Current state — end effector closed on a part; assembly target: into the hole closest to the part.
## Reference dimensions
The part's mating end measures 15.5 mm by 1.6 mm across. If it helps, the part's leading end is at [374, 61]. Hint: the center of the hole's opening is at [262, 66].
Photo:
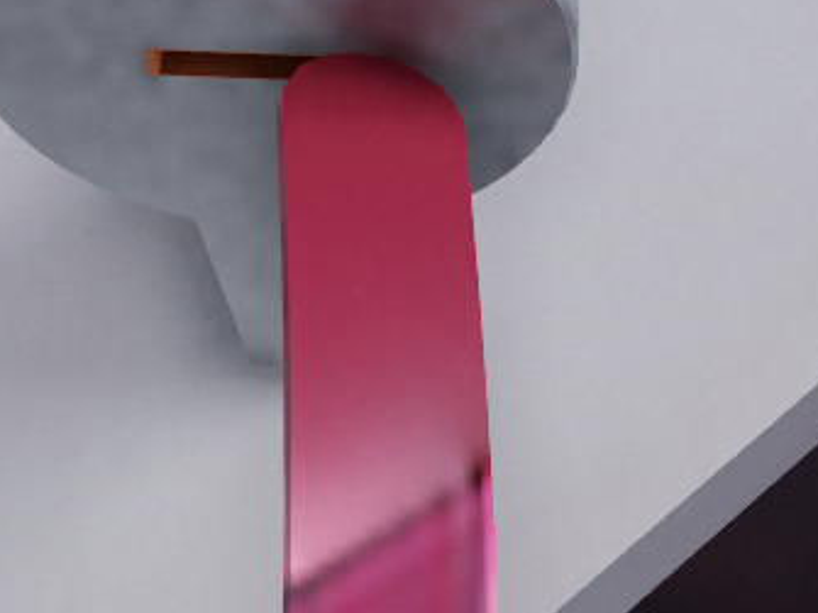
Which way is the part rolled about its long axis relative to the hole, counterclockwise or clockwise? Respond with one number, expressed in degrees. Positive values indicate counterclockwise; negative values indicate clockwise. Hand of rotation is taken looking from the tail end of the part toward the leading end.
-21
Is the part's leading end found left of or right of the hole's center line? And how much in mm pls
Right, 8.9 mm
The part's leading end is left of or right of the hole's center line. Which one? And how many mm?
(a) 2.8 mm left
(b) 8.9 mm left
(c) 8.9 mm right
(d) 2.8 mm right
c
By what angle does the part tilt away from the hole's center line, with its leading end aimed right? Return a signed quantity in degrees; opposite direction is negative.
-3
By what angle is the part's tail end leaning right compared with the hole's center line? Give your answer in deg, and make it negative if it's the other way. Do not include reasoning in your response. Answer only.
+3
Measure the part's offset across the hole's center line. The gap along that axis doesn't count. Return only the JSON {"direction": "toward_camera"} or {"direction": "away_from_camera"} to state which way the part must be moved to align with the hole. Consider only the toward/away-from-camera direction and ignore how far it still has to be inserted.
{"direction": "away_from_camera"}
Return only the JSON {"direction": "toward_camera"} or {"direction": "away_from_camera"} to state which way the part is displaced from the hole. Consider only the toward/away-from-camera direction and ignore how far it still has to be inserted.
{"direction": "toward_camera"}
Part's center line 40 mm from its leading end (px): [374, 529]
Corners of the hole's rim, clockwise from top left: [154, 50], [368, 57], [369, 82], [159, 74]
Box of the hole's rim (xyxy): [154, 50, 369, 82]
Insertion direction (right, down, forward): [0.07, -0.90, 0.44]
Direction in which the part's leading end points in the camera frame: [0.01, -0.90, 0.44]
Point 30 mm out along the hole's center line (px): [226, 400]
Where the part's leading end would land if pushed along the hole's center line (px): [374, 58]
